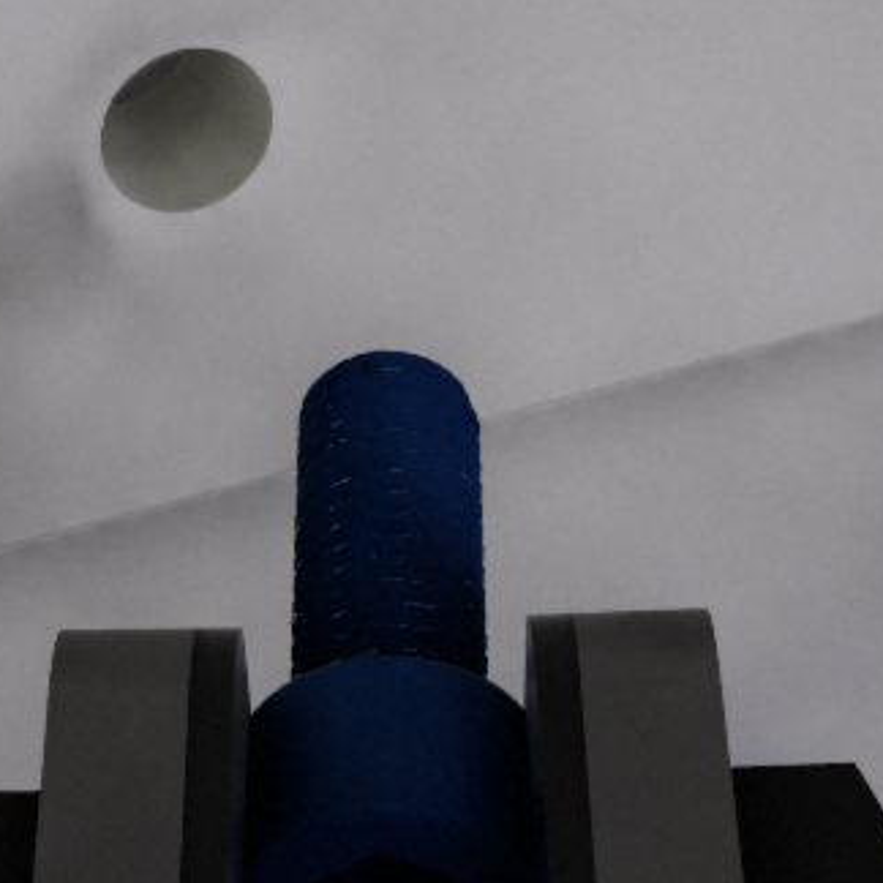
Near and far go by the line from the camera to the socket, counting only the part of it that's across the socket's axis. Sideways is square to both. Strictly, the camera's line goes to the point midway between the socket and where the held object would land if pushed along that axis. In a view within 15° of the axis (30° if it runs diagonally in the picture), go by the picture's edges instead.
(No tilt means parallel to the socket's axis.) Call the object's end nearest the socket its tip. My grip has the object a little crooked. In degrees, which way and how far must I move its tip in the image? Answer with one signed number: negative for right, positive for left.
24°
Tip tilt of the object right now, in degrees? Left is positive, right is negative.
-24°
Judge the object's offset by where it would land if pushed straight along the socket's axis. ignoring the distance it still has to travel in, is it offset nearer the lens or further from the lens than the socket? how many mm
further from the lens, 2 mm
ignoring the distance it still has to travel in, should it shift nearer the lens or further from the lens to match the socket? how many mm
nearer the lens, 2 mm
